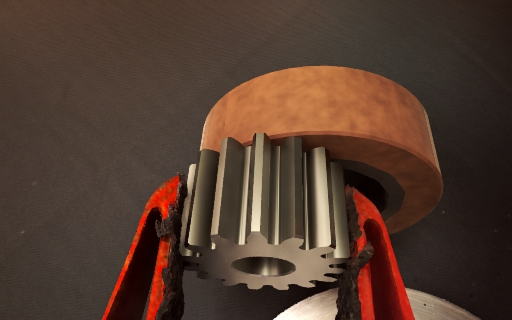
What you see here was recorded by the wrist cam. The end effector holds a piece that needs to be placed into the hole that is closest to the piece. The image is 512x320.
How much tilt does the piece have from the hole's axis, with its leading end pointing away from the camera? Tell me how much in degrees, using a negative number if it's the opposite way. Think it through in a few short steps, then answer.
If it were straight, the piece would be seen about 60° from end-on
It's seen about 60° from end-on
Its tail end leans 60 - 60 = 0°
So: 0

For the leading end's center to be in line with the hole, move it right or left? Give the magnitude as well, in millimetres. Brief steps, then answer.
Leading end at [266, 177], hole at [313, 204]
Gap along the axis ≈ 0.5 mm
Pushed straight in, it lands at [266, 176]
Its miss has a component of 47.1 px left
Scale that way ≈ 3.4 px/mm
Offset = 47.1 / 3.4 = 13.9 mm
So: Right, 13.9 mm

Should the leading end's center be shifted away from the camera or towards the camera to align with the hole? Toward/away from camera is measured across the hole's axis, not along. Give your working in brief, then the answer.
Leading end at [266, 177], hole at [313, 204]
Gap along the axis ≈ 0.5 mm
Pushed straight in, it lands at [266, 176]
Its miss has a component of 27.2 px towards the camera
Scale that way ≈ 1.6 px/mm
Offset = 27.2 / 1.6 = 17.0 mm
So: Away

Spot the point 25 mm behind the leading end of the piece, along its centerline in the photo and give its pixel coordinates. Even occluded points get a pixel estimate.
[263, 266]

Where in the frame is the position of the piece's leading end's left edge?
[191, 177]

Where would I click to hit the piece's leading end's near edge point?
[261, 131]

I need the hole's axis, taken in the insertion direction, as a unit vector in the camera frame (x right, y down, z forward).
[0.06, -0.84, 0.54]

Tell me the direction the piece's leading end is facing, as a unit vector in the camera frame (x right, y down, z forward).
[0.04, -0.84, 0.54]
